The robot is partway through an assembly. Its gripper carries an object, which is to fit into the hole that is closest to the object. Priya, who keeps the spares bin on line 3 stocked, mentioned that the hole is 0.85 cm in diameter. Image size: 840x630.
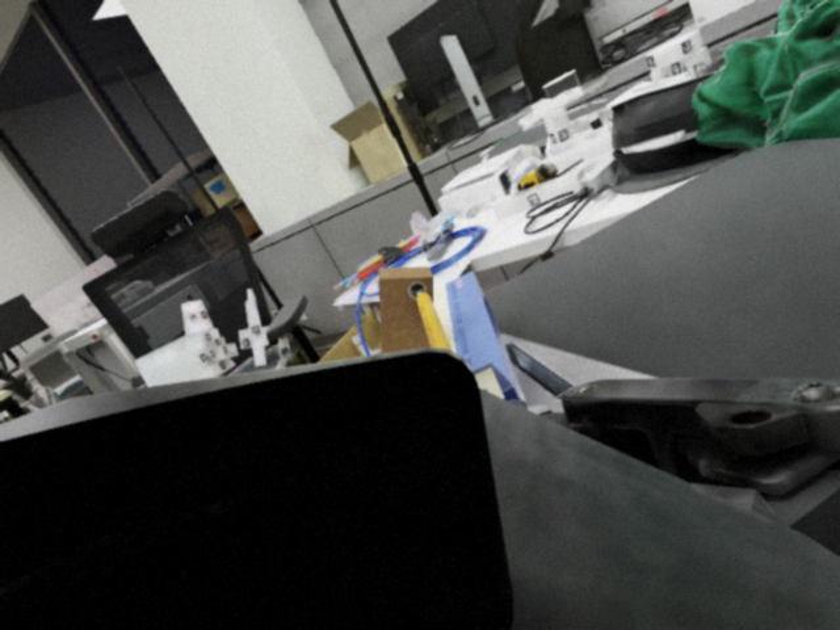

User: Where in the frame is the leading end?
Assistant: [421, 294]
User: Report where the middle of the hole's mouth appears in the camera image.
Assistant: [417, 290]
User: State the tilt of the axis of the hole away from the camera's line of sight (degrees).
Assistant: 15
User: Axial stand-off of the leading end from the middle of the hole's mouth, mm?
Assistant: Unclear at this size: probably 0 to 28 mm. A closer look would help.
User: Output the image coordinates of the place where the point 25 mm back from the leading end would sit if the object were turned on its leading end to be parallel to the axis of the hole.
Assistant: [425, 306]
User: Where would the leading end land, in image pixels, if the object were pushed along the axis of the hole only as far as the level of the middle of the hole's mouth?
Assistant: [421, 292]
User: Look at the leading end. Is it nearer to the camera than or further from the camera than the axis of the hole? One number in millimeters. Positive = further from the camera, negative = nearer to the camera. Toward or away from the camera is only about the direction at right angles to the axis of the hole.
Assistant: 1.8
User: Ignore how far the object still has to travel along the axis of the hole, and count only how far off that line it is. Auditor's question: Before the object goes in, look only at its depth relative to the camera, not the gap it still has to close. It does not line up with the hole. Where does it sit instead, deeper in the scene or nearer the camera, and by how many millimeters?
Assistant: Deeper in the scene, 1.8 mm
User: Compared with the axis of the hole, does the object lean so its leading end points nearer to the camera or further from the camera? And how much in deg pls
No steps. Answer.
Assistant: 1° further
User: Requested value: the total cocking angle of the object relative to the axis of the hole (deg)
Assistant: 2
